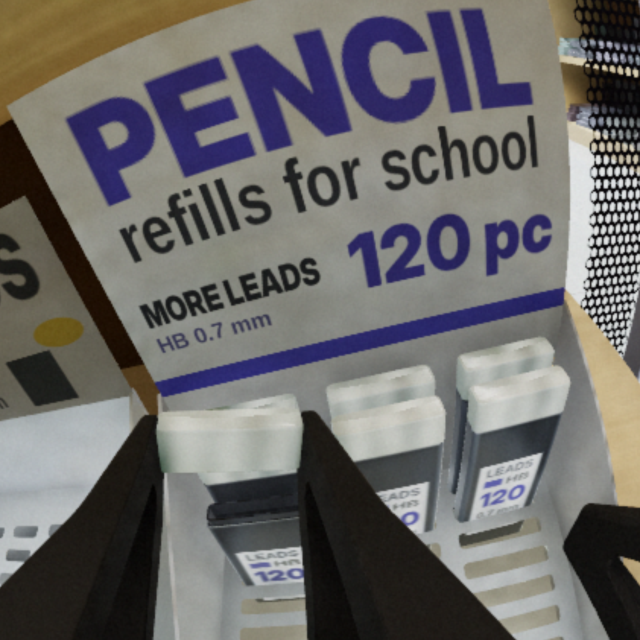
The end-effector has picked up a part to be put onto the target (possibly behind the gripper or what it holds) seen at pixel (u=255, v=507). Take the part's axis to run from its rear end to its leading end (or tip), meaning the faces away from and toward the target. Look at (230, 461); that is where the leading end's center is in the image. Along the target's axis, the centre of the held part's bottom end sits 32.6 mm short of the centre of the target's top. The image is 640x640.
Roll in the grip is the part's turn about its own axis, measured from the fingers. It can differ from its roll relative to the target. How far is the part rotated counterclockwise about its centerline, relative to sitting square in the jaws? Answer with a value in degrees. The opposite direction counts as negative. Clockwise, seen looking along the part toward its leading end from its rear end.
0
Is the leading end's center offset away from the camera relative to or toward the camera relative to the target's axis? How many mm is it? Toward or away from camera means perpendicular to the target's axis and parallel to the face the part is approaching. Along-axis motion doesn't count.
Toward, 9.4 mm
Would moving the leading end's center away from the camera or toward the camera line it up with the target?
Away
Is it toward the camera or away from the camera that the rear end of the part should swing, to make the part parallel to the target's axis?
Toward
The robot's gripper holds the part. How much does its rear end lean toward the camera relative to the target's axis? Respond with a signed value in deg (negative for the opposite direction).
-6
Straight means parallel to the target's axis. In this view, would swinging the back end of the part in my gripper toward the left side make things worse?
No
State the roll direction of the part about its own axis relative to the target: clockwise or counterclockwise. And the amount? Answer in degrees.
Counterclockwise, 6 degrees
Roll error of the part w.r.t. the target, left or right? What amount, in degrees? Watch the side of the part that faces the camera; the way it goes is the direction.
Right, 6 degrees
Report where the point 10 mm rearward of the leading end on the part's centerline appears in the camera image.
(228, 425)
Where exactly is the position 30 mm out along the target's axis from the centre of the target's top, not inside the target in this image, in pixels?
(225, 441)
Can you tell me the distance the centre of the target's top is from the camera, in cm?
13.5 cm
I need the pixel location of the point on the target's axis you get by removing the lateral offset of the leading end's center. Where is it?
(222, 434)
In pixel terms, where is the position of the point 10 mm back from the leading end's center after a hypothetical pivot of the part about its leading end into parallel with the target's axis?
(216, 432)
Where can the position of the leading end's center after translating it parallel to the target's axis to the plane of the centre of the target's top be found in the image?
(262, 532)
